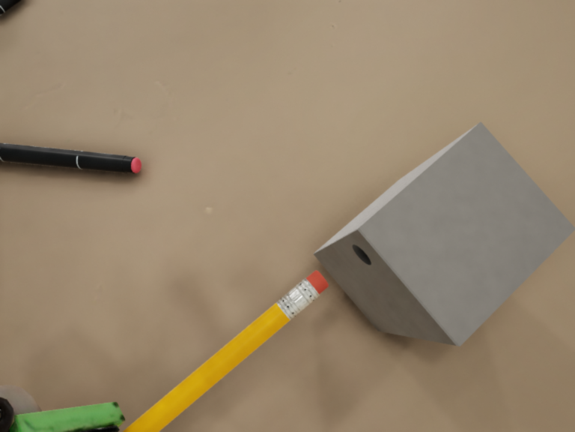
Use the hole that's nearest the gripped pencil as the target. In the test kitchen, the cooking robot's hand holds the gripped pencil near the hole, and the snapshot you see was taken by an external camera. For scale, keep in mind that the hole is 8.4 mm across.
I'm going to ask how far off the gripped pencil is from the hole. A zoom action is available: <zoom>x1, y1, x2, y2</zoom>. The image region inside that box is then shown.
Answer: <zoom>240, 200, 400, 360</zoom>
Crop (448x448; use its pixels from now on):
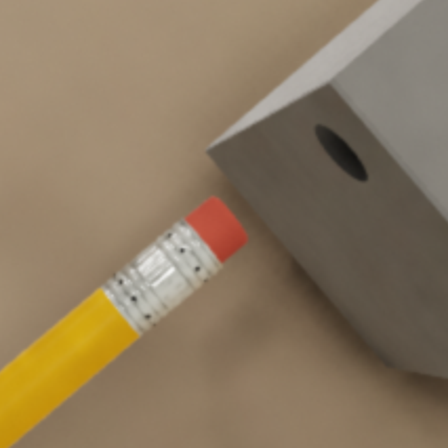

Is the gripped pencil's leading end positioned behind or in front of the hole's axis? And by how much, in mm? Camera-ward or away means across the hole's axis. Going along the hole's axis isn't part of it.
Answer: behind, 4.4 mm

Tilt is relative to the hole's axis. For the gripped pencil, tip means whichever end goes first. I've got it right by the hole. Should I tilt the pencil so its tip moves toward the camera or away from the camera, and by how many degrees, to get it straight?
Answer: Tip away from the camera, 6.7°

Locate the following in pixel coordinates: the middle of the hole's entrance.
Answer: (340, 153)

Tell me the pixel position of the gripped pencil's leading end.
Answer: (232, 216)

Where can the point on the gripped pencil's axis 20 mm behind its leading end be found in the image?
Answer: (97, 329)

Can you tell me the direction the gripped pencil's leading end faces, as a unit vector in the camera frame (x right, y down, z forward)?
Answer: [0.77, -0.63, 0.10]

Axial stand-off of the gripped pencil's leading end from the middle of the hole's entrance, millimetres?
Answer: 13.3 mm

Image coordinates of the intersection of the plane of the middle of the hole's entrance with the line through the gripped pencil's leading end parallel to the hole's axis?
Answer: (316, 142)
